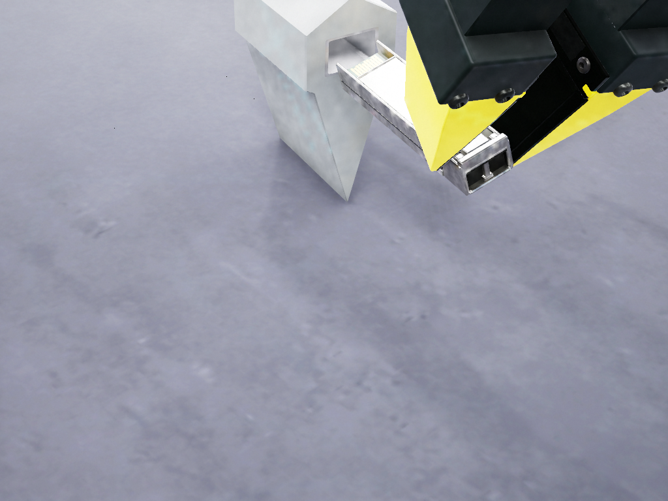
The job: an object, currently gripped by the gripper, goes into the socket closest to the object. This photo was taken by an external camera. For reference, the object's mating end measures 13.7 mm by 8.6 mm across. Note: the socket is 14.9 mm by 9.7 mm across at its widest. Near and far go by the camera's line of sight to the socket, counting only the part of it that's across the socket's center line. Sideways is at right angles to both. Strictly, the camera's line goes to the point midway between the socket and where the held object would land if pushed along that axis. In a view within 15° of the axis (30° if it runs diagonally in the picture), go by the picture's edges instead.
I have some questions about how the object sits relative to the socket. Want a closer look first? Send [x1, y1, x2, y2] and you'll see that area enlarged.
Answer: [270, 0, 420, 150]
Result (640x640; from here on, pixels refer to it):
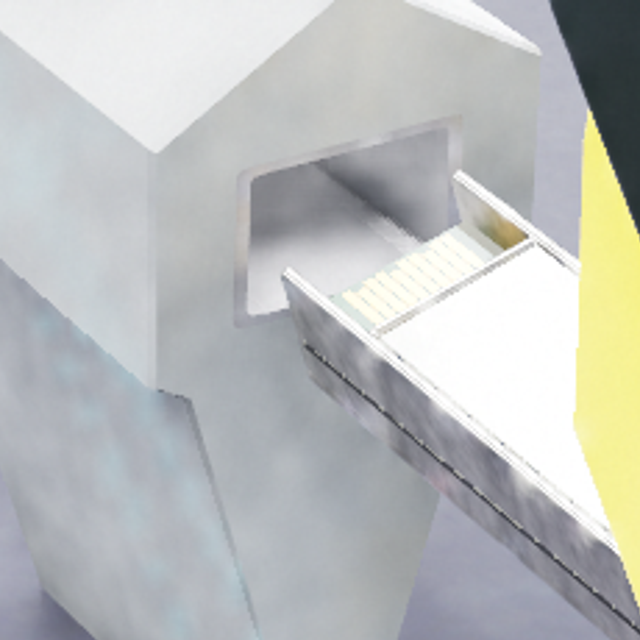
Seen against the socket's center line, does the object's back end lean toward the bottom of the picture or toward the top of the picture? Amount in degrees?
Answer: down, 1 degree
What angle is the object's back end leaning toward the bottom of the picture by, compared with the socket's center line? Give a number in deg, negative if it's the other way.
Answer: 1
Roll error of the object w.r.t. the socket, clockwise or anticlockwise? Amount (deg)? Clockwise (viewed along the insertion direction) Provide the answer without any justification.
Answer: anticlockwise, 17 degrees
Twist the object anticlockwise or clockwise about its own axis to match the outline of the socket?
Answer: clockwise
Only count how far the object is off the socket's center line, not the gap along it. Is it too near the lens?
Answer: Yes
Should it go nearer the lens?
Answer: No
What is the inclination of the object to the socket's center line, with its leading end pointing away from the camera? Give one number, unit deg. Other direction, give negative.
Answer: 0
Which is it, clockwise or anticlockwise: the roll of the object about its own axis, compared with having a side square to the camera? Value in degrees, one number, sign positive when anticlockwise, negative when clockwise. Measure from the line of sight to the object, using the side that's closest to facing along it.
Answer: -28
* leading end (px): (378, 269)
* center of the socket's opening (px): (349, 221)
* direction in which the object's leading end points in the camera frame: [-0.50, -0.54, 0.68]
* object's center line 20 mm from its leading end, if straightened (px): (560, 411)
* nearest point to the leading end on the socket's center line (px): (417, 274)
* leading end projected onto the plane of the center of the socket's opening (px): (310, 215)
